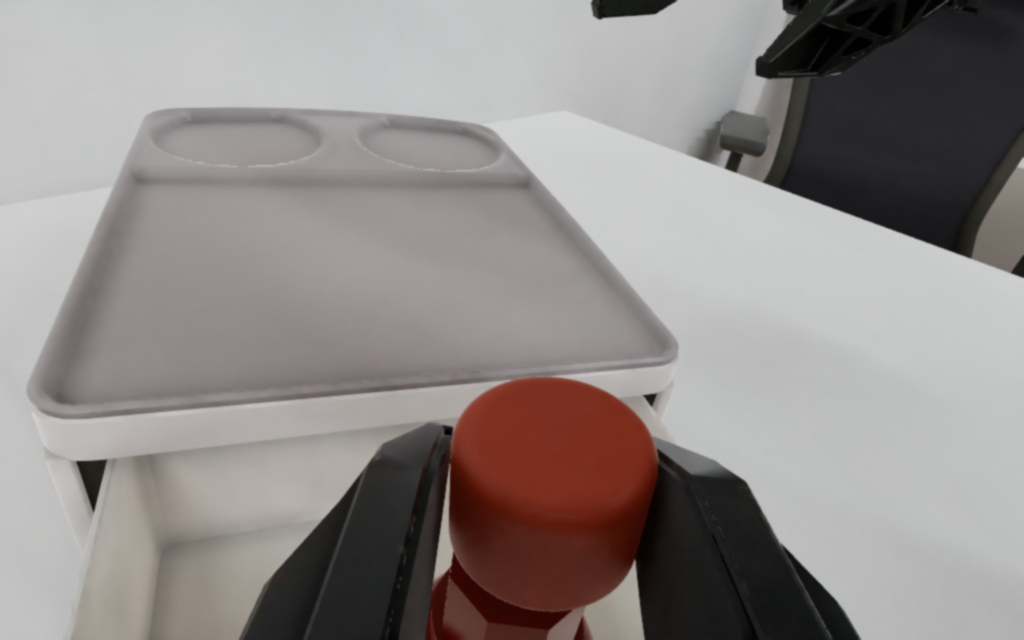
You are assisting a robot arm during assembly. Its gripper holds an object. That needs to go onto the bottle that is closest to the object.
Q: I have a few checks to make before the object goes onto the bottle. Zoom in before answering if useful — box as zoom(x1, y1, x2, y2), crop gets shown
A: zoom(380, 330, 690, 640)
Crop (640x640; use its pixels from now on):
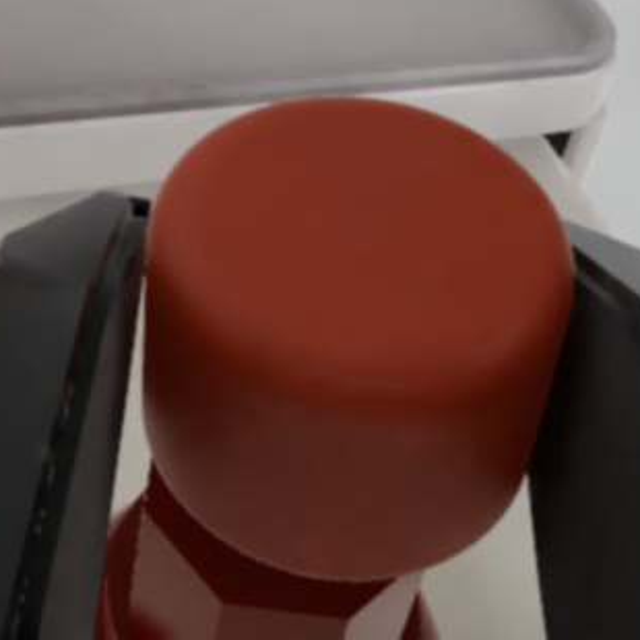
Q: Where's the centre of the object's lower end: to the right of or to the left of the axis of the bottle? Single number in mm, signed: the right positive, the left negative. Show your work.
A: Bottom at (335, 403), bottle at (292, 474)
Gap along the axis ≈ 9.8 mm
Pushed straight on, it lands at (315, 479)
Its miss has a component of 23.8 px to the right
Scale that way ≈ 12.16 px/mm
Offset = 23.8 / 12.16 = 2.0 mm
Answer: 2.0
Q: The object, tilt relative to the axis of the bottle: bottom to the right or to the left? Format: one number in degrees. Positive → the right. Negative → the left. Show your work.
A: Bottom at (335, 403)
20 mm back along its center line: (364, 215)
If it were straight, that would be at (385, 219)
The difference has a component of 21.2 px to the left
At about 14.34 px/mm, that's 21.2 / 14.34 = 1.5 mm
Its back end leans asin(1.5 / 20) = 4° that way, so its bottom points to the right
Answer: 4
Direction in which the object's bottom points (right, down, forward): [-0.07, 0.84, 0.54]
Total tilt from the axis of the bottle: 4 degrees
